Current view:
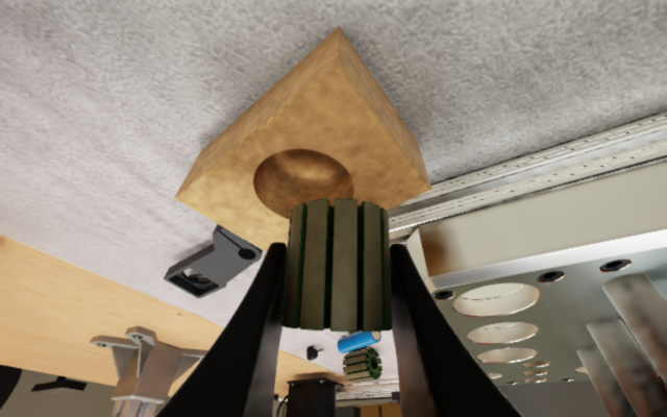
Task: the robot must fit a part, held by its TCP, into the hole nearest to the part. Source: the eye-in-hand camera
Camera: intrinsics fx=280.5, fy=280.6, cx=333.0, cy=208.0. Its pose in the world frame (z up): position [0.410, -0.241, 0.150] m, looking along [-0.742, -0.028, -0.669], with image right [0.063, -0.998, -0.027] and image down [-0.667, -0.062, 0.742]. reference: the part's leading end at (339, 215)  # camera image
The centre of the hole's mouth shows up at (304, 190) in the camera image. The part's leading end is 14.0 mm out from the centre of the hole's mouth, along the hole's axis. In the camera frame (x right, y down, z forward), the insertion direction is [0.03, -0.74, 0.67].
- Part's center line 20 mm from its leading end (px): (337, 264)
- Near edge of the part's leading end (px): (345, 198)
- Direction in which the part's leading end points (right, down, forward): [0.03, -0.95, 0.32]
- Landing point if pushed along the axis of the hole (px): (339, 191)
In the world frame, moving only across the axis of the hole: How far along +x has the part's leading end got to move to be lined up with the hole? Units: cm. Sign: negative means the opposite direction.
-0.06
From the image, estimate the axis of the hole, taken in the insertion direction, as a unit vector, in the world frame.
[0.00, 0.00, -1.00]
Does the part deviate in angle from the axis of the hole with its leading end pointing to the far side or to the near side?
Near side
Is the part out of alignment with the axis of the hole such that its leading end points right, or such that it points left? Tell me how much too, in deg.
Left, 1.6°
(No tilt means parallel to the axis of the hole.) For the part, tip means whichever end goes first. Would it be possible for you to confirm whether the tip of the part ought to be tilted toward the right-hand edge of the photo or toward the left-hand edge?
It ought to be tilted toward the right-hand edge.
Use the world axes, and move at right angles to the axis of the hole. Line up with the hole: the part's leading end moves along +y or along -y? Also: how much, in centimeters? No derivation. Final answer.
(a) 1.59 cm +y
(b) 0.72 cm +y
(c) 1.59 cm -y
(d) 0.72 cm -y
a
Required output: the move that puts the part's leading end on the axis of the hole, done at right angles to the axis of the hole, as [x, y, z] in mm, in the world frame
[-0.6, 15.9, 0.0]
